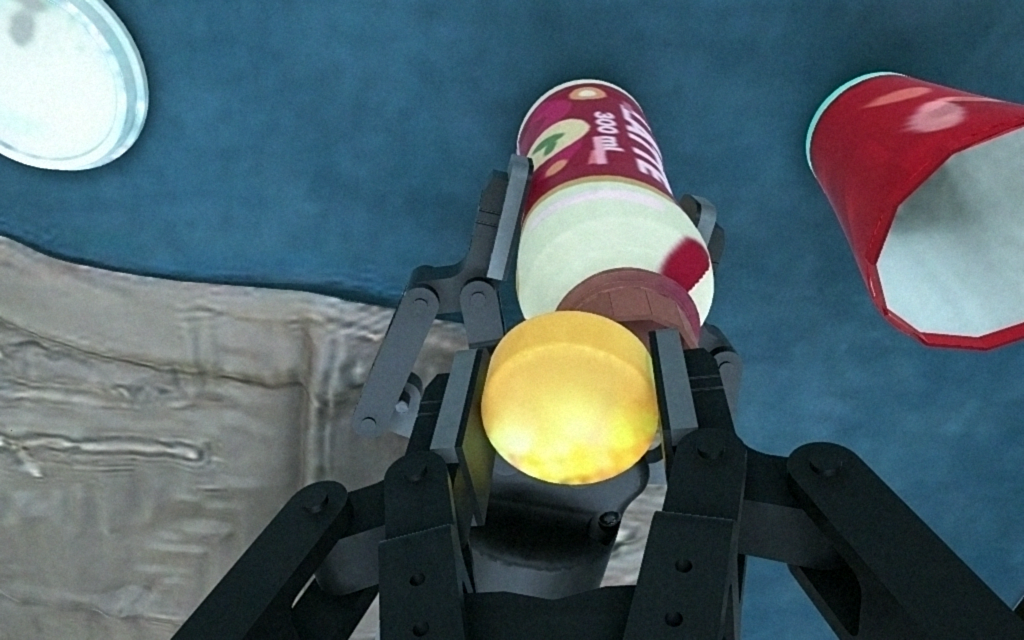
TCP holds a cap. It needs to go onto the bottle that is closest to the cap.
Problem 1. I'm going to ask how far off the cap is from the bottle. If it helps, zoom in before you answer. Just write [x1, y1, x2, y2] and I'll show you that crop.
[360, 180, 760, 580]
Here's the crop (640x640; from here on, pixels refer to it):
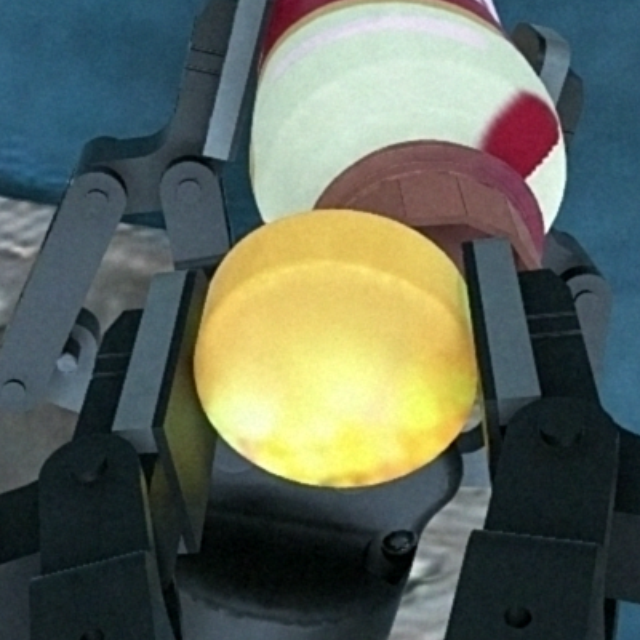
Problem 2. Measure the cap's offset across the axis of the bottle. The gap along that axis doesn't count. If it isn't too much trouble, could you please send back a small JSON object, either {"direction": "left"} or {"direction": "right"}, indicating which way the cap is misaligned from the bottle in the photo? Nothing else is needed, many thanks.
{"direction": "left"}
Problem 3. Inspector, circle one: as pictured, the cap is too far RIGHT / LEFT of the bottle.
Left
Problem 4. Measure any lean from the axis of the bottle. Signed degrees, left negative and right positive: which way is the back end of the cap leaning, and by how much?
-4°
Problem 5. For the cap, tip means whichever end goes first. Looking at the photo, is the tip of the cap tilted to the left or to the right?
To the right.
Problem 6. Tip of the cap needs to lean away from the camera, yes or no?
No
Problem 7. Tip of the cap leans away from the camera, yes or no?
Yes
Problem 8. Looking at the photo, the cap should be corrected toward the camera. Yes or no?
No
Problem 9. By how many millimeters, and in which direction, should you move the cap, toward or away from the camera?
4.3 mm away from the camera
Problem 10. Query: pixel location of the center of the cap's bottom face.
(340, 314)
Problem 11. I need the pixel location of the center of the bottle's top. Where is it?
(435, 310)
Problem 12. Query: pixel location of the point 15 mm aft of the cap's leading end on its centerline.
(337, 378)
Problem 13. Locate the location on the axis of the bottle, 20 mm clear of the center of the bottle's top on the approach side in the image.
(453, 397)
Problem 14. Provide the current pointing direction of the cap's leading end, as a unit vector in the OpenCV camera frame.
[0.09, -0.52, 0.85]
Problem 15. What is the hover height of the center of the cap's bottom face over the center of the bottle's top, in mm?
3.7 mm
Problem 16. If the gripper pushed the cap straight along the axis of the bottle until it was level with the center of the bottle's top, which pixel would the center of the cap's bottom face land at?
(338, 299)
